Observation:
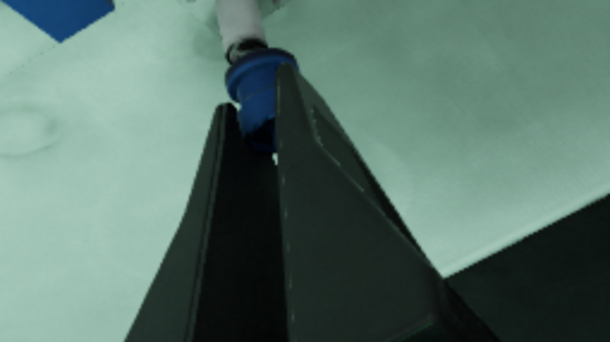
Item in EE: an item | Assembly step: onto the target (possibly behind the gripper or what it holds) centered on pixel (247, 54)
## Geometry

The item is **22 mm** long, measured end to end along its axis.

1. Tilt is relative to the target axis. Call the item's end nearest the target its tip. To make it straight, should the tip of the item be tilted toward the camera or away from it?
The tip should be tilted 4° away from the camera.

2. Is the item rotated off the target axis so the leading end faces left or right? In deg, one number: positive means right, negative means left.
-3

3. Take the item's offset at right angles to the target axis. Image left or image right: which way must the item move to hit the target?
Image left
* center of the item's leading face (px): [260, 70]
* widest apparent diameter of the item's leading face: 76 px
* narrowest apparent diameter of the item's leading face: 44 px
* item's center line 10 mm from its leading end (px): [273, 112]
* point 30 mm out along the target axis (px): [276, 184]
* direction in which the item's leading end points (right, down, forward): [-0.28, -0.70, 0.66]
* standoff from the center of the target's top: 3.2 mm
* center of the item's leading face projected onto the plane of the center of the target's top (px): [257, 57]
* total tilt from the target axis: 5°
